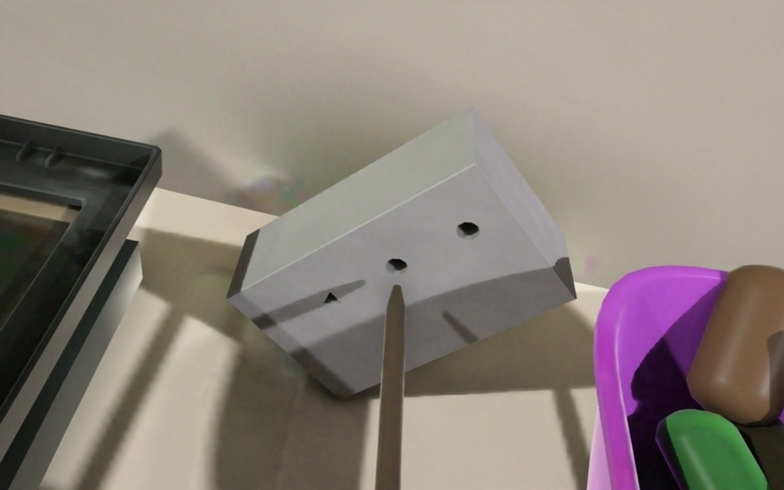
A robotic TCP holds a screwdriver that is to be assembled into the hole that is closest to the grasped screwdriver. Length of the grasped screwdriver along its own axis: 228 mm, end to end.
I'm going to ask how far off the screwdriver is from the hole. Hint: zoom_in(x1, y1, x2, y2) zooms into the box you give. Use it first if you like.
zoom_in(330, 240, 460, 370)
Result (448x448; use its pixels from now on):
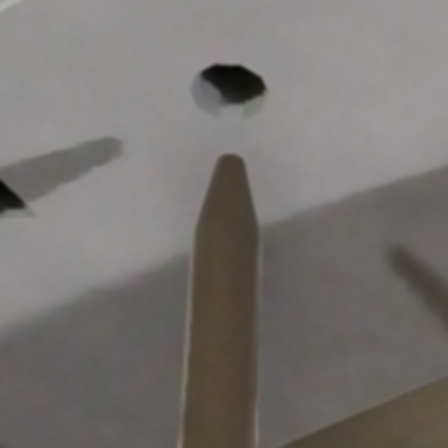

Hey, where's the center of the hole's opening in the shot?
(229, 92)

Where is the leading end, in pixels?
(230, 165)

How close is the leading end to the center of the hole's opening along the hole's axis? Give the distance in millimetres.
9.0 mm

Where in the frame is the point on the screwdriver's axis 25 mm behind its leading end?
(221, 382)

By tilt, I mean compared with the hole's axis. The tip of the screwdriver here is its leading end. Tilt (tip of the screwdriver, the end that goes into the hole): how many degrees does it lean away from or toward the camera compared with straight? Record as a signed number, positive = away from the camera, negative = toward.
4°

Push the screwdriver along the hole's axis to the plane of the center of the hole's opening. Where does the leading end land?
(235, 91)

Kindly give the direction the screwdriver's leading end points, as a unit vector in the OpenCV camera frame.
[0.03, -0.58, 0.82]

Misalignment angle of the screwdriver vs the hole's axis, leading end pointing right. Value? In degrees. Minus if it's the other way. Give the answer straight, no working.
-1
